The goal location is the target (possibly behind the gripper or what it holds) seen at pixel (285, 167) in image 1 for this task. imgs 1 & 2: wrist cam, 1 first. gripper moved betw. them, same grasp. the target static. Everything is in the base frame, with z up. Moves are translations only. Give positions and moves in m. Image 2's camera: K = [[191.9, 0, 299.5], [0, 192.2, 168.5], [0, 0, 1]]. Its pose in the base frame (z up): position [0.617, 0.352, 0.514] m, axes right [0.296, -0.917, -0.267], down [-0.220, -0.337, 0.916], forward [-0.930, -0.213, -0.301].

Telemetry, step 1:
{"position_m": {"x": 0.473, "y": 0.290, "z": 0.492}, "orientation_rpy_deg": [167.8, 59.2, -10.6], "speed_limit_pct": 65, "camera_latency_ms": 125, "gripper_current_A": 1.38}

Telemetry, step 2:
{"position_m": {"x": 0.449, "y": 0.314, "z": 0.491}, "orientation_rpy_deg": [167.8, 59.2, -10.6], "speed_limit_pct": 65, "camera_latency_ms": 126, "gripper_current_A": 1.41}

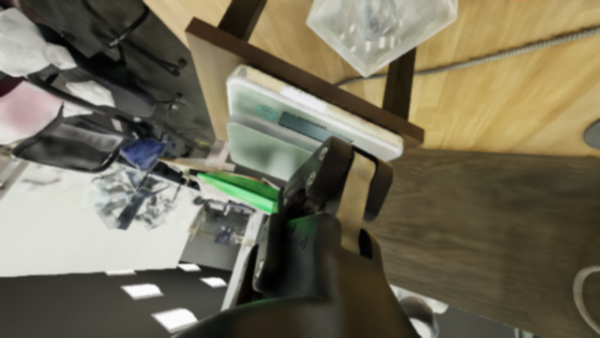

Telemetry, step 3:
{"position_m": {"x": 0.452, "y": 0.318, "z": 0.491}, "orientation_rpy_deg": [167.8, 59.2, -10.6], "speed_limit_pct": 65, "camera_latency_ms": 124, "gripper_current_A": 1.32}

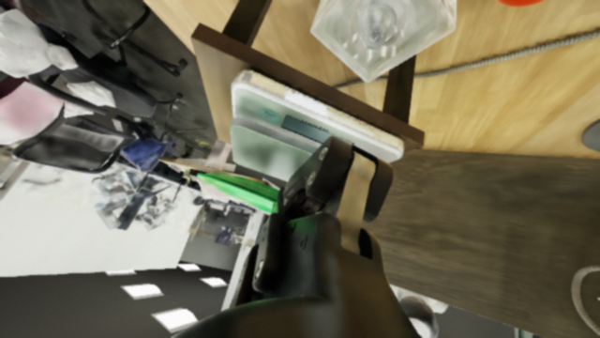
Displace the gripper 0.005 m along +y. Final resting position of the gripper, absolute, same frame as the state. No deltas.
{"x": 0.452, "y": 0.323, "z": 0.491}
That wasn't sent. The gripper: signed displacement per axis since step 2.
{"x": 0.003, "y": 0.004, "z": 0.000}
